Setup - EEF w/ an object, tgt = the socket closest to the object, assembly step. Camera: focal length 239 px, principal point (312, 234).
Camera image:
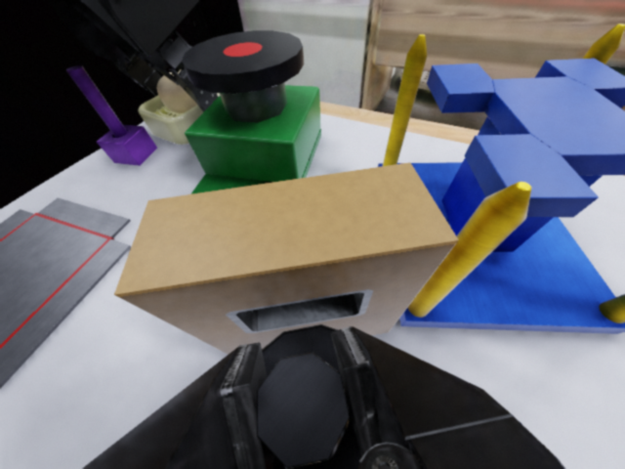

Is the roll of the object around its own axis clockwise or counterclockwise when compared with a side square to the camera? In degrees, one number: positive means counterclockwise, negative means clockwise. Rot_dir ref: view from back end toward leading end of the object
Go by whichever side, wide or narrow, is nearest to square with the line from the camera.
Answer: 4
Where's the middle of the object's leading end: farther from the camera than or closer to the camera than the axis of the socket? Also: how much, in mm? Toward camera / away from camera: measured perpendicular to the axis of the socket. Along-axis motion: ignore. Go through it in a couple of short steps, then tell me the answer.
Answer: Leading end at (306, 338), socket at (303, 313)
Gap along the axis ≈ 11.0 mm
Pushed straight in, it lands at (303, 314)
Its miss has a component of 0.2 px farther from the camera
Scale that way ≈ 0.7 px/mm
Offset = 0.2 / 0.7 = 0.3 mm
Answer: 0.3 mm farther
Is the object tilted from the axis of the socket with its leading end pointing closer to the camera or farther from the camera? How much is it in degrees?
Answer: 6° farther
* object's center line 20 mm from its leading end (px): (313, 391)
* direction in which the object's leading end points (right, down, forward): [-0.15, -0.73, 0.67]
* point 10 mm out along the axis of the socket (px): (306, 336)
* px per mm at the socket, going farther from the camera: 0.7
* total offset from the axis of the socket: 0.4 mm
